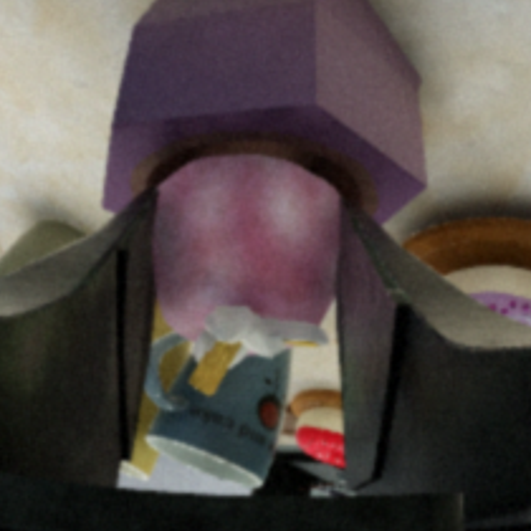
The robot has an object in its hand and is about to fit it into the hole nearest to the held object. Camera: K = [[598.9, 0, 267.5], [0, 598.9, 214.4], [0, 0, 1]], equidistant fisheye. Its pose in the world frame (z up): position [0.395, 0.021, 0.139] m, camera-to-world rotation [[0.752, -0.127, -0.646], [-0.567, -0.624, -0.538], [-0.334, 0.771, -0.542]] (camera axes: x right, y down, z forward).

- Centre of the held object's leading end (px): (248,218)
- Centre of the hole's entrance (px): (253,199)
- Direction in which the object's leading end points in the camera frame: [0.04, -0.80, 0.60]
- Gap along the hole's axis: 6 mm
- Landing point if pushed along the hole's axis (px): (249,198)

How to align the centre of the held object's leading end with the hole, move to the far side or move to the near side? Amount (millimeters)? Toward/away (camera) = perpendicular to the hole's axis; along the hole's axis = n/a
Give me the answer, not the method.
0 mm

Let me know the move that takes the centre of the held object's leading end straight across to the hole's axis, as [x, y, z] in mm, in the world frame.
[0.5, -0.9, -0.4]

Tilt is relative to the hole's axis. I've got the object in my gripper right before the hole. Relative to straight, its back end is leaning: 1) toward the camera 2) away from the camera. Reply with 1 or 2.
1

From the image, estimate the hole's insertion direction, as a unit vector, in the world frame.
[-0.12, 0.31, -0.94]

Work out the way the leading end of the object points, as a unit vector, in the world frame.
[-0.25, 0.16, -0.95]
